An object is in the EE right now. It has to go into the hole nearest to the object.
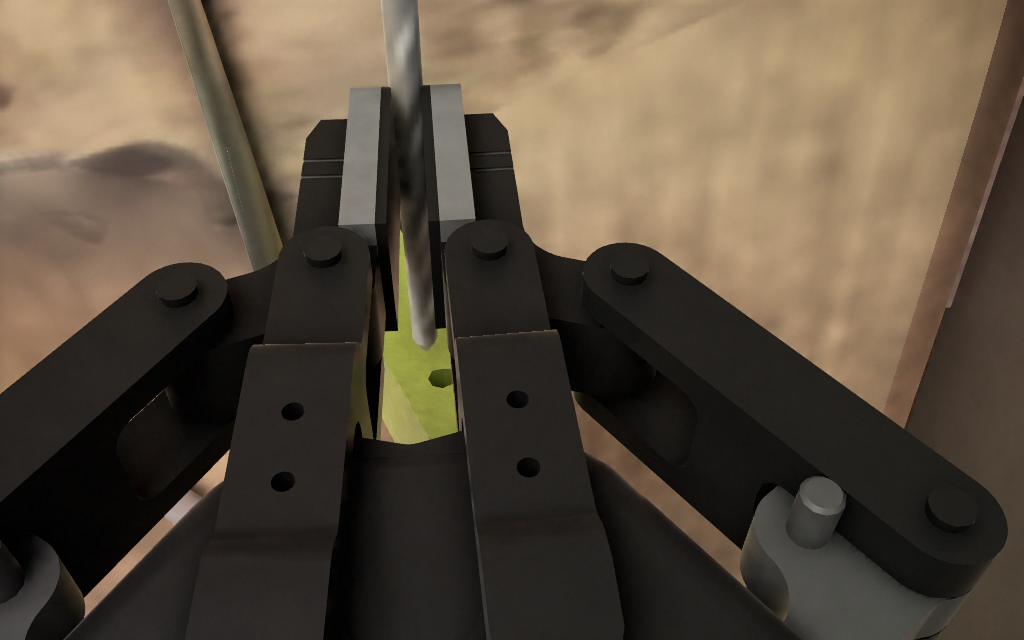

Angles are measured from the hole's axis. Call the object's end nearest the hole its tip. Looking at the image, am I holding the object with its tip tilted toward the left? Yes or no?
Yes
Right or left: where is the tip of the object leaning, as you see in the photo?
left
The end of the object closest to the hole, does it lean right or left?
It leans left.
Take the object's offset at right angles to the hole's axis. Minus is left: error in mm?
-2 mm
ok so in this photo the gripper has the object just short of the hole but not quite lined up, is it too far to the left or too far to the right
too far to the left
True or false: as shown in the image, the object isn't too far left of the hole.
False
